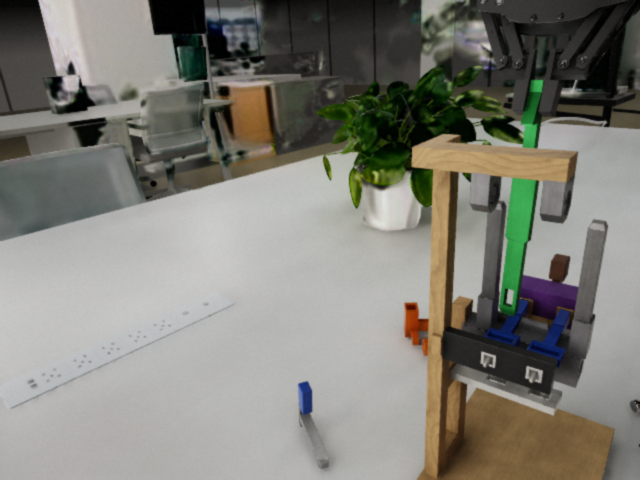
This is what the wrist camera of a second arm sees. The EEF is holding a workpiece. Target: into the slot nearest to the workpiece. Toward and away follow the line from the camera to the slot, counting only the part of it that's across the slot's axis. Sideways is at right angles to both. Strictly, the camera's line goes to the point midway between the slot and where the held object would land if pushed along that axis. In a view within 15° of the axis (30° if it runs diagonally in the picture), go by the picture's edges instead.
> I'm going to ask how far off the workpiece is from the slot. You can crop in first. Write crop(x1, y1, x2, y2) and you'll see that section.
crop(450, 260, 560, 370)
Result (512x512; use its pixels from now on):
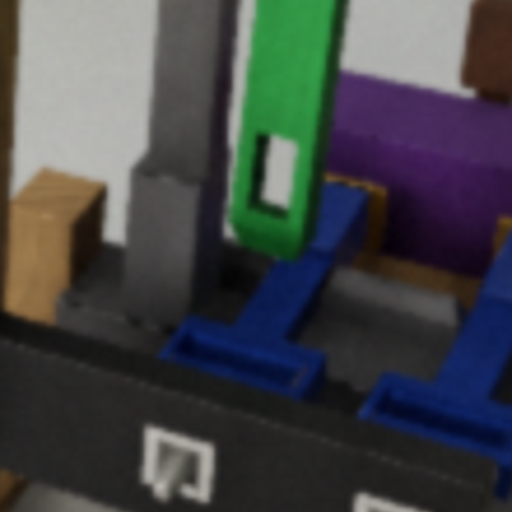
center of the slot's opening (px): [241, 357]
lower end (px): [268, 252]
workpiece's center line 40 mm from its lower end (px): [301, 8]
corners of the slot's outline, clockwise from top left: [192, 330], [306, 363], [292, 385], [177, 351]
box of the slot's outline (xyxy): [177, 330, 306, 385]
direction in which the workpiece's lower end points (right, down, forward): [-0.01, 0.95, 0.30]
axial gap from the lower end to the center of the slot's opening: 18.2 mm
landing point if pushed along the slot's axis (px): [258, 352]
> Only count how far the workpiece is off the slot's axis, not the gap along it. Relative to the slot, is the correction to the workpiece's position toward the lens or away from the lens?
Toward the lens
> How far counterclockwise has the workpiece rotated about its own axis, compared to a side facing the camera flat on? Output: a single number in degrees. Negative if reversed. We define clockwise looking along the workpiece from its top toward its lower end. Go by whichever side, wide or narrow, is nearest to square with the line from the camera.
-23.3
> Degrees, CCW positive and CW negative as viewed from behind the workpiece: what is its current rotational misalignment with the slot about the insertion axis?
-9.9°
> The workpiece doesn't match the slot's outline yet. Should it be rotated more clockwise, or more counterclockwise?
It should be rotated more counterclockwise.
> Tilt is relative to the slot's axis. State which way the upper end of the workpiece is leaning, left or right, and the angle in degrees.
Right, 1.6 degrees
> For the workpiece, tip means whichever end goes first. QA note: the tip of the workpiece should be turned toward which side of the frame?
Right
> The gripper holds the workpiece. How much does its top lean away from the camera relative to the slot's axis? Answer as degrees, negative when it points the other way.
5.9
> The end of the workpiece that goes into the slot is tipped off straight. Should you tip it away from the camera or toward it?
away
